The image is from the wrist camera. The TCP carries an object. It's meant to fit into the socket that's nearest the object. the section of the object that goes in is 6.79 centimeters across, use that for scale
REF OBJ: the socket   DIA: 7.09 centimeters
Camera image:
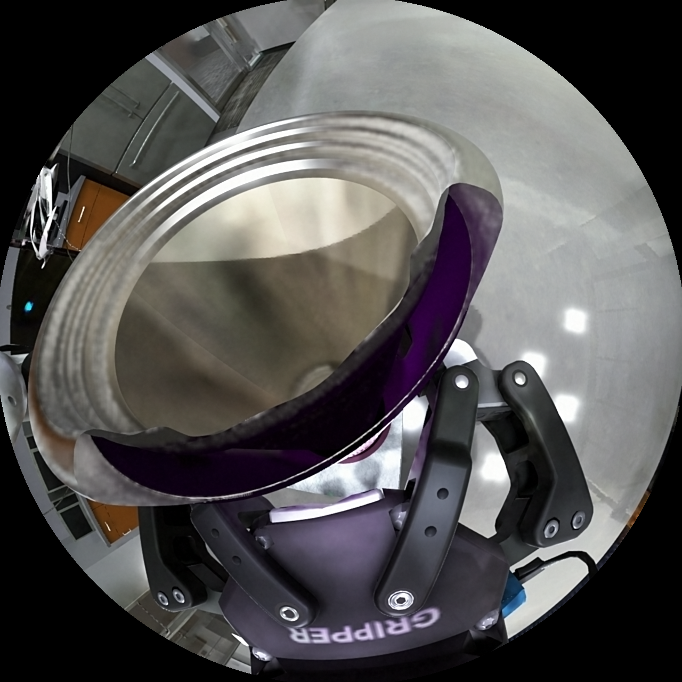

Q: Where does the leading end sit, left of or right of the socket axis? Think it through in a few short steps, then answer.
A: Leading end at [337, 411], socket at [342, 415]
Gap along the axis ≈ 28.4 mm
Pushed straight in, it lands at [346, 417]
Its miss has a component of 3.2 px right
Scale that way ≈ 1.19 px/mm
Offset = 3.2 / 1.19 = 2.7 mm
=> right
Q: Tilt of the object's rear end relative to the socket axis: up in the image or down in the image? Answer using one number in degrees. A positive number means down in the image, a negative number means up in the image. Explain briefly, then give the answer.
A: Leading end at [337, 411]
50 mm back along its center line: [322, 391]
If it were straight, that would be at [311, 393]
The difference has a component of 1.7 px up in the image
At about 1.87 px/mm, that's 1.7 / 1.87 = 0.9 mm
Its rear end leans asin(0.9 / 50) = 1° that way, so its leading end points down in the image
=> -1
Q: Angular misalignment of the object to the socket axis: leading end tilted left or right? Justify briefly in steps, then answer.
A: Leading end at [337, 411]
50 mm back along its center line: [322, 391]
If it were straight, that would be at [311, 393]
The difference has a component of 10.5 px right
At about 1.84 px/mm, that's 10.5 / 1.84 = 5.7 mm
Its rear end leans asin(5.7 / 50) = 7° that way, so its leading end points left
=> left
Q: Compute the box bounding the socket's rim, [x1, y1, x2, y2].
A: [303, 375, 386, 458]
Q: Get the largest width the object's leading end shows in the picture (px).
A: 93 px
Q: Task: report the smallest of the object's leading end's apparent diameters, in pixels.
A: 89 px
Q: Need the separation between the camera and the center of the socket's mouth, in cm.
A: 19.8 cm
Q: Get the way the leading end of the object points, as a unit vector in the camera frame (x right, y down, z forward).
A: [0.13, 0.48, 0.87]
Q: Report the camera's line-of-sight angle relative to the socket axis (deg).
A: 17 degrees
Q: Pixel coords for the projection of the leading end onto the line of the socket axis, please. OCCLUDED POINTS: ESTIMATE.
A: [333, 408]
